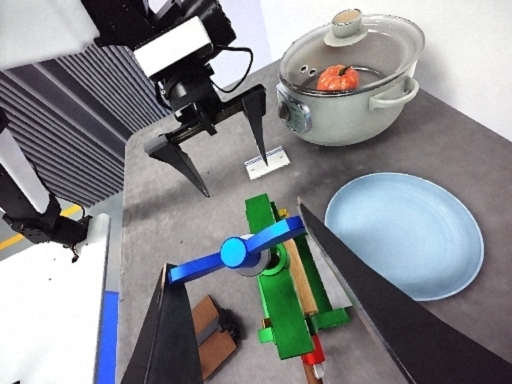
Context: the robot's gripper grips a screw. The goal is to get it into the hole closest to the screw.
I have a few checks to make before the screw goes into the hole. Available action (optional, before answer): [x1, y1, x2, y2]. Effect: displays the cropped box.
[220, 200, 320, 300]
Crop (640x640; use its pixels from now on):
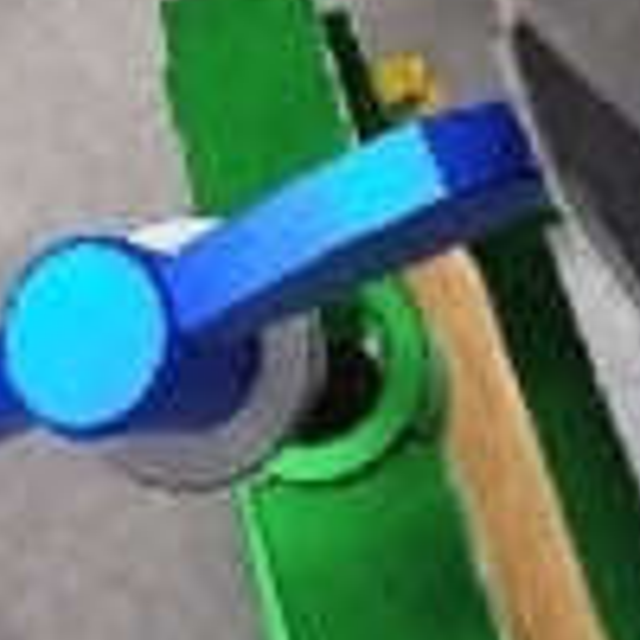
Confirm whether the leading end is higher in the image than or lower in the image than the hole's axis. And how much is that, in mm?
lower, 4.7 mm
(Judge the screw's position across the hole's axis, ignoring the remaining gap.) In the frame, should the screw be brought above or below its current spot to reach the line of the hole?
Above
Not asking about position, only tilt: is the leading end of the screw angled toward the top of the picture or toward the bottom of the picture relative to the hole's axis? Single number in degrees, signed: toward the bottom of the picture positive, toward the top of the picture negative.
-10
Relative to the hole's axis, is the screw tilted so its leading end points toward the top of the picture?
yes
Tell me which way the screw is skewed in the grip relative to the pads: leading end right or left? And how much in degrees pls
right, 1 degree
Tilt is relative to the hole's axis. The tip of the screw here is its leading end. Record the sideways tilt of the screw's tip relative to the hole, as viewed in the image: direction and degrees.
Right, 2°
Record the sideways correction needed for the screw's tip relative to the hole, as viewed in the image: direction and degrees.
Left, 2°
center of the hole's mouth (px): (307, 357)
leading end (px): (278, 361)
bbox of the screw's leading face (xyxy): [227, 306, 331, 419]
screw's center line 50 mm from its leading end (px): (96, 335)
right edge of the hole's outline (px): (388, 351)
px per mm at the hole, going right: 7.8
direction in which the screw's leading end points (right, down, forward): [0.31, 0.32, 0.89]
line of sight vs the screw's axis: 16 degrees
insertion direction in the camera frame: [0.28, 0.49, 0.82]
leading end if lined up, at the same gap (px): (271, 320)
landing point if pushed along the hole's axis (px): (315, 395)
